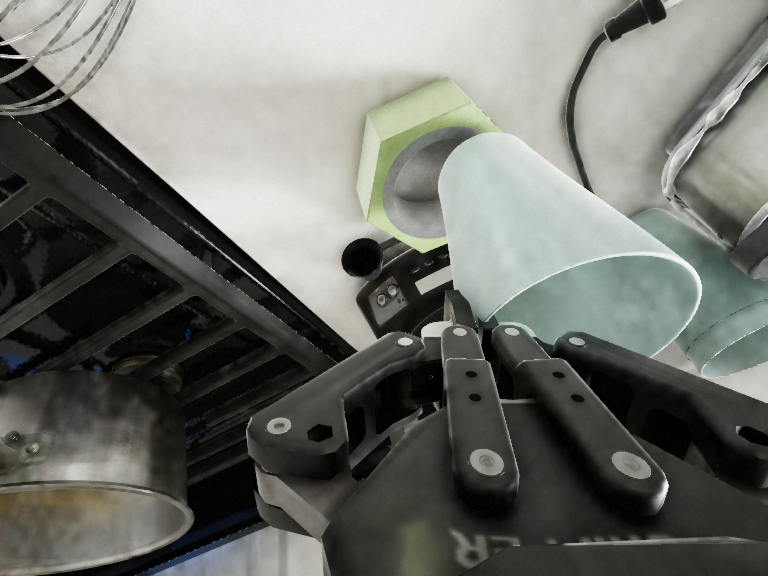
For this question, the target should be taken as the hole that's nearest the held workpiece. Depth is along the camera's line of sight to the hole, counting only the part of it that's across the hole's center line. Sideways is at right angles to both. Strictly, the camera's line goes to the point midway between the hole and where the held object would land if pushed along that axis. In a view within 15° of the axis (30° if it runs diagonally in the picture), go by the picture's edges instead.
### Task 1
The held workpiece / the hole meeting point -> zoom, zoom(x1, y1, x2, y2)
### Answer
zoom(330, 40, 680, 390)
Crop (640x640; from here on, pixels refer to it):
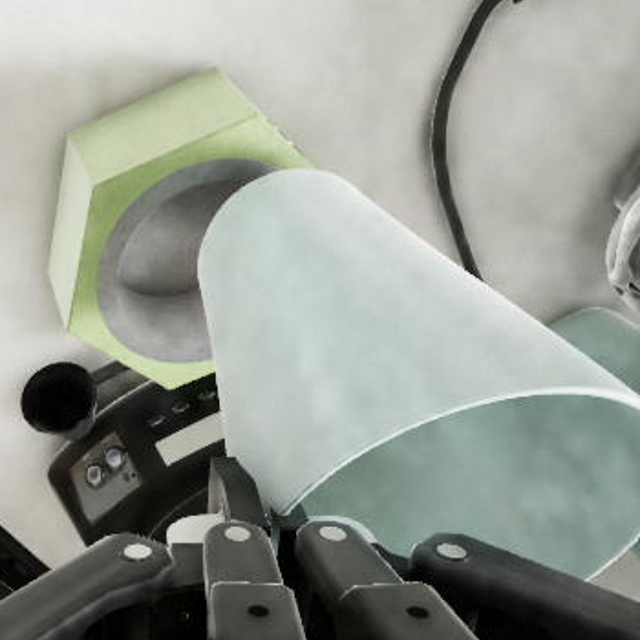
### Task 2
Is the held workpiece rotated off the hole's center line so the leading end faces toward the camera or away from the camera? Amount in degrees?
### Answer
4.3° away
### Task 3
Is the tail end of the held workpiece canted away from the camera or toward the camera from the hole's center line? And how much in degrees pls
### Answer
4.3° toward
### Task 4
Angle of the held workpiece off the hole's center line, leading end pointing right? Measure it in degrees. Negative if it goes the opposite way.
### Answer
4.1
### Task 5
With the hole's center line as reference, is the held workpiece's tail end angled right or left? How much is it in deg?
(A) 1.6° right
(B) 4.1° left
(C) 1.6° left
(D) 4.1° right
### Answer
B
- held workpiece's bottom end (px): (279, 248)
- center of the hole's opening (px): (208, 272)
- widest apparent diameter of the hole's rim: 198 px
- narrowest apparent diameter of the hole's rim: 153 px
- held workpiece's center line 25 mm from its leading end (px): (302, 288)
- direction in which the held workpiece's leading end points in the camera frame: [-0.11, -0.70, 0.70]
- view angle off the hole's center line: 37.7°
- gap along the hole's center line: 11 mm
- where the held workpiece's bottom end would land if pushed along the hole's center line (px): (267, 232)
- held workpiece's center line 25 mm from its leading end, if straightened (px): (310, 288)
